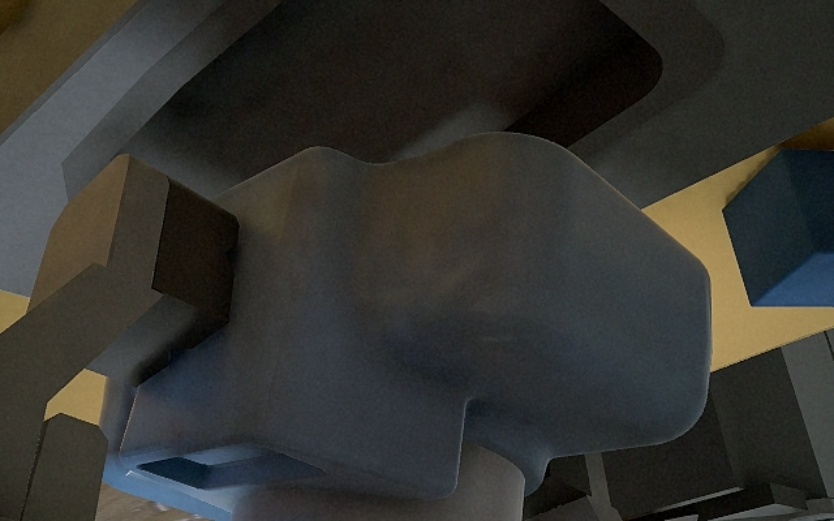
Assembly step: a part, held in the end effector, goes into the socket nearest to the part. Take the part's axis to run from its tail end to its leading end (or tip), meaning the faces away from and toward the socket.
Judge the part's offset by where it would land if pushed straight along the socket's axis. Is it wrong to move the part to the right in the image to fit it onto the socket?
Yes
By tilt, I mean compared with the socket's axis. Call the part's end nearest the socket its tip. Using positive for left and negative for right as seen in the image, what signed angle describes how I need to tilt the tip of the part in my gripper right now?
14°
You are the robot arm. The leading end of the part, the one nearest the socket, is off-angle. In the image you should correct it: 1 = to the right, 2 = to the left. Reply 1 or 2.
2
